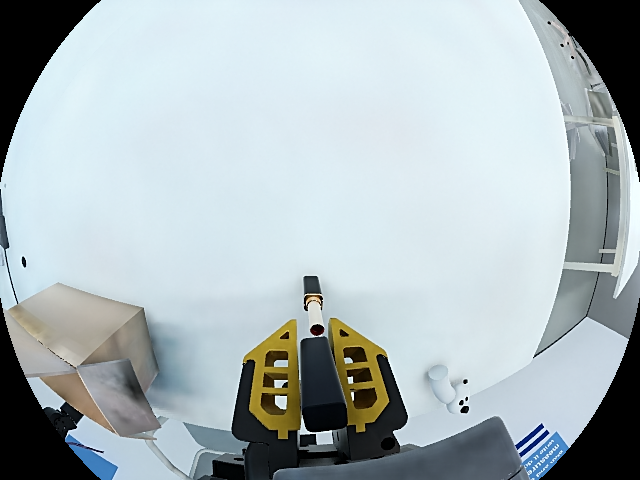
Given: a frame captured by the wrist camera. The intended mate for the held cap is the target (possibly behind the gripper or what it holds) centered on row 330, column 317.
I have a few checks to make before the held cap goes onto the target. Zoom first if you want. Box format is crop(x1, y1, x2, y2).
crop(250, 290, 380, 420)
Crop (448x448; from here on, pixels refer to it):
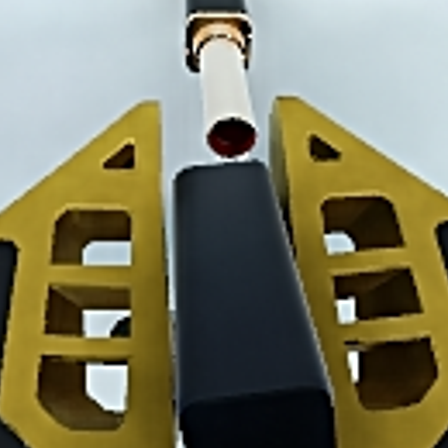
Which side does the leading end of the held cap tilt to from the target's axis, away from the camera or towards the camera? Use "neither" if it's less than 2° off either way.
Away
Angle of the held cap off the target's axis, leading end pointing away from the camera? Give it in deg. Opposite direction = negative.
10
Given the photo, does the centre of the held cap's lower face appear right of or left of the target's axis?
Left
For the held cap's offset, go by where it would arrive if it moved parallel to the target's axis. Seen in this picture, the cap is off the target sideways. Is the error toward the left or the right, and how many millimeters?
Toward the left, 2.5 mm
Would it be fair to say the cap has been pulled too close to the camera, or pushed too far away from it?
pulled
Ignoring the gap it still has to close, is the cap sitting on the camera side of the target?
Yes
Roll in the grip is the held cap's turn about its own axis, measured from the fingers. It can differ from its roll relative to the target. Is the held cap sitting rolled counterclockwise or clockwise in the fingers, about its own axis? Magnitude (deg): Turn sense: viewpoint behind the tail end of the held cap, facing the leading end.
Counterclockwise, 6°
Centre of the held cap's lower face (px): [224, 204]
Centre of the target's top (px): [231, 138]
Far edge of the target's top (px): [234, 158]
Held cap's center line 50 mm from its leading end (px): [258, 430]
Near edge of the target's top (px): [229, 117]
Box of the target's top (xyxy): [205, 117, 257, 159]
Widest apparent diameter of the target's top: 51 px
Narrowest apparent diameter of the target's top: 41 px
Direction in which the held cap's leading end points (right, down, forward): [-0.08, -0.01, 1.00]
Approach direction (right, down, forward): [-0.09, -0.18, 0.98]
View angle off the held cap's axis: 29°
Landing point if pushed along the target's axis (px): [215, 125]
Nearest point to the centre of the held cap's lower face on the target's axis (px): [243, 218]
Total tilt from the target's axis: 10°
